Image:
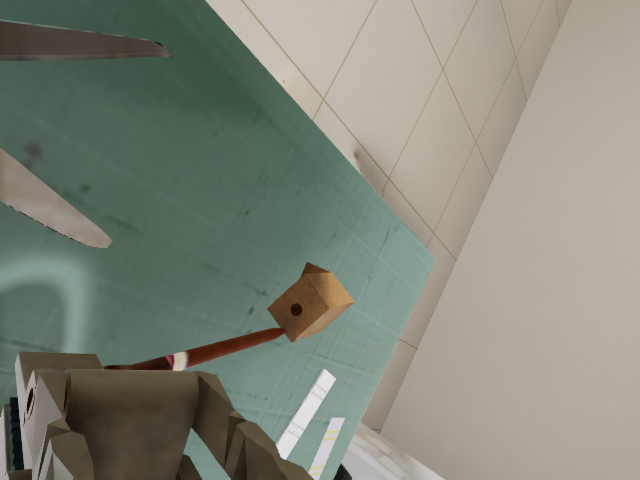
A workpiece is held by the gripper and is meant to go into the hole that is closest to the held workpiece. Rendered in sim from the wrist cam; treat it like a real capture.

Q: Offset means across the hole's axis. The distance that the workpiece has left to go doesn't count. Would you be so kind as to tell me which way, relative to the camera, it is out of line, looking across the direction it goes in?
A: Away from the camera
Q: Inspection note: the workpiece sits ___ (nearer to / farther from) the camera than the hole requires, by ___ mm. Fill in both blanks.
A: Farther from, 9.1 mm
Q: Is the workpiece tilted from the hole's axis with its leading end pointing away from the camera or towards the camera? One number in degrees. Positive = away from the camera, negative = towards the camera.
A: 0.6
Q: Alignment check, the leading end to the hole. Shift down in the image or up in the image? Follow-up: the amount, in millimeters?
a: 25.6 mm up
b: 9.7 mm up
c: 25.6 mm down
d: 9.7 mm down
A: b
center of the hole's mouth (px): x=296, y=309
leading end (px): x=282, y=330
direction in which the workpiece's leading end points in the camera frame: [0.36, 0.05, 0.93]
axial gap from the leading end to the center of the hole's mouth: 5.7 mm
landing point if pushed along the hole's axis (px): x=287, y=329
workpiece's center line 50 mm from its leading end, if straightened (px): x=235, y=345
